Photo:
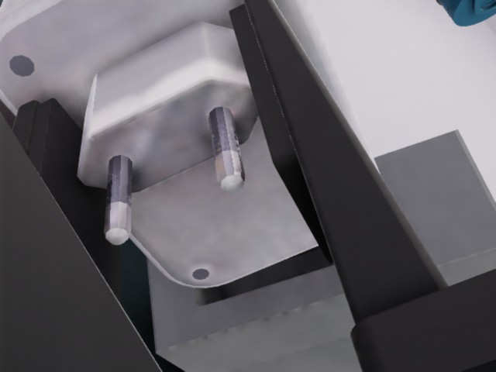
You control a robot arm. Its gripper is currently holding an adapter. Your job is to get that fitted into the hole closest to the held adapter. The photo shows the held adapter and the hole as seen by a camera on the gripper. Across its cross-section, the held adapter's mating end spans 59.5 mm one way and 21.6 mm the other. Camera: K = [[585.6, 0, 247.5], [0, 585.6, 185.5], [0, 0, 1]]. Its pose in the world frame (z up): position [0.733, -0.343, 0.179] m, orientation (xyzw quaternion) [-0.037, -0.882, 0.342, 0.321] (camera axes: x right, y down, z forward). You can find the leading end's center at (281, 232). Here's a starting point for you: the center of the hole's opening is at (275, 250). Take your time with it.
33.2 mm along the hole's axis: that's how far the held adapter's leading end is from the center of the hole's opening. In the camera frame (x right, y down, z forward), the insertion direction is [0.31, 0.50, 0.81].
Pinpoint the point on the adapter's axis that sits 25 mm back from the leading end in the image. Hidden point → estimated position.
(241, 171)
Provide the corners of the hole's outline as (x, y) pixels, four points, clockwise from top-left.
(187, 249), (353, 193), (374, 252), (196, 308)
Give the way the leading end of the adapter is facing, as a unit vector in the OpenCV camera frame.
[0.42, 0.65, 0.64]
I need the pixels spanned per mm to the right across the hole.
2.9
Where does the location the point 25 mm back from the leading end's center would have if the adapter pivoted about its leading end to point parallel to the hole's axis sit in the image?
(253, 186)
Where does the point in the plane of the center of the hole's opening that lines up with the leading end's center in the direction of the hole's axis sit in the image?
(308, 278)
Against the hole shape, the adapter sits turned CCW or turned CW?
CCW
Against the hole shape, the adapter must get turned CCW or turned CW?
CW
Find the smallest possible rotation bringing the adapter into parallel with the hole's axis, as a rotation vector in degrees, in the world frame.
[-9, -3, 11]
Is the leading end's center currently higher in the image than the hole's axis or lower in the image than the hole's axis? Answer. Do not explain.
Lower
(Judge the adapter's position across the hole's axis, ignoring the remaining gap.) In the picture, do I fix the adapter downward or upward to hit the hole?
Fix it upward in the picture.
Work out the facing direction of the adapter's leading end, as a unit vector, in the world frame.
[-0.81, 0.24, -0.53]
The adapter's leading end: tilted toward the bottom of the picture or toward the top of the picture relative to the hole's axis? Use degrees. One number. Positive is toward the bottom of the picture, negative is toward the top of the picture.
+12.4
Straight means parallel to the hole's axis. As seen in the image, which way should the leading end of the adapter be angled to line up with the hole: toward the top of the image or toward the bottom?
top
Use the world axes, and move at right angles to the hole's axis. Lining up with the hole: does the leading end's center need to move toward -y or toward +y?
-y
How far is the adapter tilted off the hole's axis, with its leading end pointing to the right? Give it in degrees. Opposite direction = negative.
+7.5
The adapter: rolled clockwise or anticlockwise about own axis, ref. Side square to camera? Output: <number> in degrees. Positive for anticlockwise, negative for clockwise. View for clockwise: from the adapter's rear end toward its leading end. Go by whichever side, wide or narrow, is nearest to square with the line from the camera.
-13.7
